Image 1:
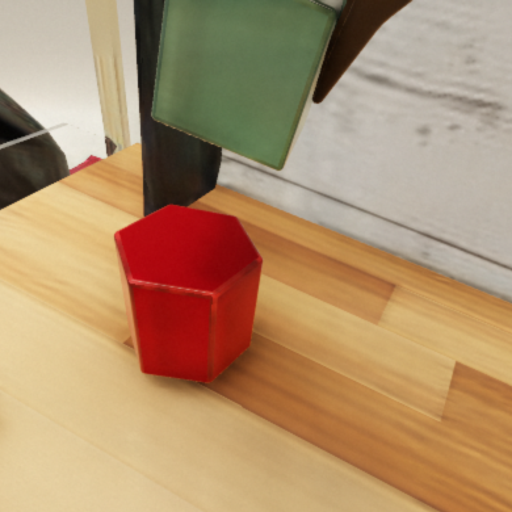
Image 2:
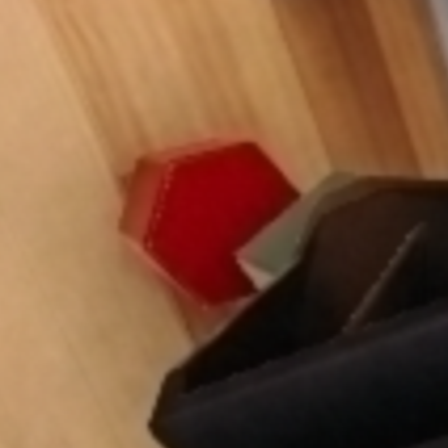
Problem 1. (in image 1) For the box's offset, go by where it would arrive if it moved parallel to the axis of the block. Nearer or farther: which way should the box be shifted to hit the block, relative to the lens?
Nearer
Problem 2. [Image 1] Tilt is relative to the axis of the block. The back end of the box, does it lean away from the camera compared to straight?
Yes
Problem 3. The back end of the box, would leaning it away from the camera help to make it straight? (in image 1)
No
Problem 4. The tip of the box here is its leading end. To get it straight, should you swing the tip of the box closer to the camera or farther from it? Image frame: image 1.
farther
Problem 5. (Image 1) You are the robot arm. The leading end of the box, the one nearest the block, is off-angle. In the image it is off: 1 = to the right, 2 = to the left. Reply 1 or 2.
2
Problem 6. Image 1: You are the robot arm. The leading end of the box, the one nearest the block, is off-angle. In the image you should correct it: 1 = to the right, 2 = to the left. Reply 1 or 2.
1
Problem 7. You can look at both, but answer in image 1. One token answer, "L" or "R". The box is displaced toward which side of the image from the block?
R
